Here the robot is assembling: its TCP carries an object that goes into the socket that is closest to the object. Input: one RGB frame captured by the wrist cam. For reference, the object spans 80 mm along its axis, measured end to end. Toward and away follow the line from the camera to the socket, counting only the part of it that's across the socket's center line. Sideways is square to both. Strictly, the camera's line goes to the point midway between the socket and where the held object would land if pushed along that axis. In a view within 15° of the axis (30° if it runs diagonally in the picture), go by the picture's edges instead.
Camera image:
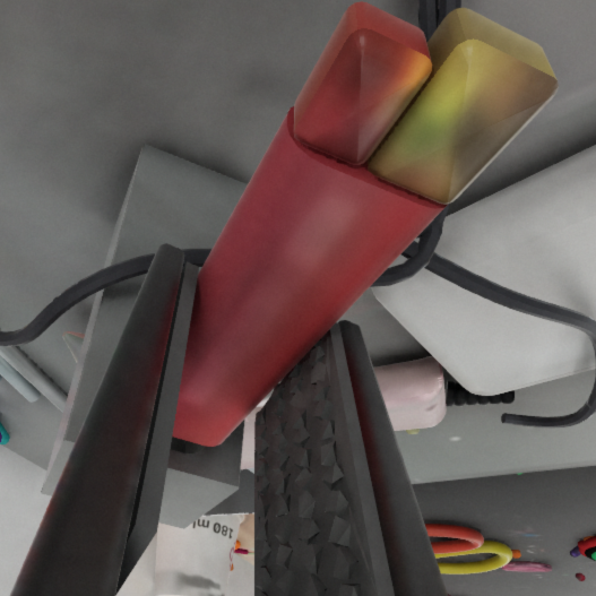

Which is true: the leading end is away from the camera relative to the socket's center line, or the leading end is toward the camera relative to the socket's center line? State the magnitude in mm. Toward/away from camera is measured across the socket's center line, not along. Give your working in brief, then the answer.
Leading end at x=178, y=417, socket at x=158, y=415
Gap along the axis ≈ 4.5 mm
Pushed straight in, it lands at x=171, y=425
Its miss has a component of 0.1 px toward the camera
Scale that way ≈ 4.12 px/mm
Offset = 0.1 / 4.12 = 0.0 mm
Final answer: 0.0 mm

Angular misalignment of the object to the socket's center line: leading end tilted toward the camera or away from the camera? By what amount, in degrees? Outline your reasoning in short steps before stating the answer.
If it were straight, the object would be seen about 31° from end-on
It's seen about 34° from end-on
Its tail end leans 34 - 31 = 3° away from the camera, so its leading end points toward the camera
Final answer: Toward, 3°
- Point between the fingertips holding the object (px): x=229, y=348
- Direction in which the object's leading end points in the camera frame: [-0.33, 0.49, 0.80]
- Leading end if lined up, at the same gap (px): x=165, y=406
